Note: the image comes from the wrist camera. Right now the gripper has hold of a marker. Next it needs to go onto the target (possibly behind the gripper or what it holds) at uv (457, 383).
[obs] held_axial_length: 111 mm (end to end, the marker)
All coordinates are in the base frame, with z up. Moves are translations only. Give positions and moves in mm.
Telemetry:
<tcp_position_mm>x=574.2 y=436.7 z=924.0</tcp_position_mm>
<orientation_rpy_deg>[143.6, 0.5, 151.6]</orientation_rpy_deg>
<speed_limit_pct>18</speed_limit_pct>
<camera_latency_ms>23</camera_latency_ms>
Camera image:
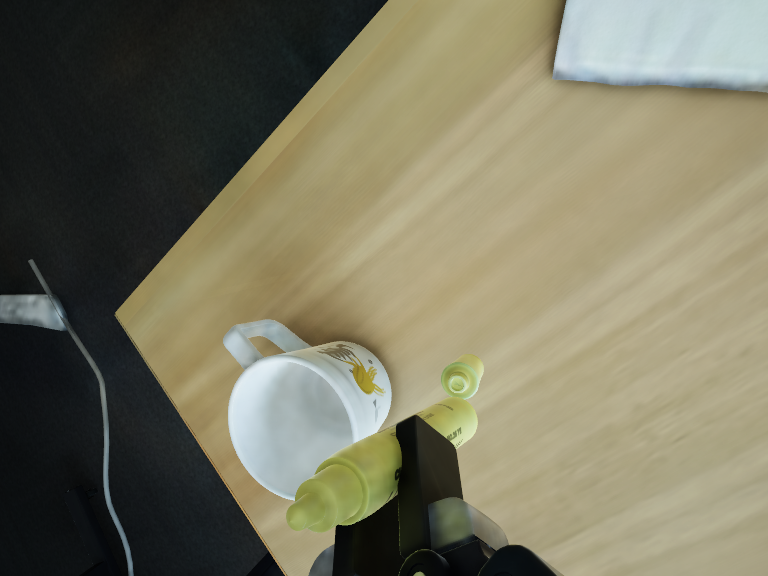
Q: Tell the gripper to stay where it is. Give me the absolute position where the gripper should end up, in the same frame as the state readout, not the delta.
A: x=574.2 y=436.7 z=924.0
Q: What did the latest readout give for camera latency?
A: 23 ms
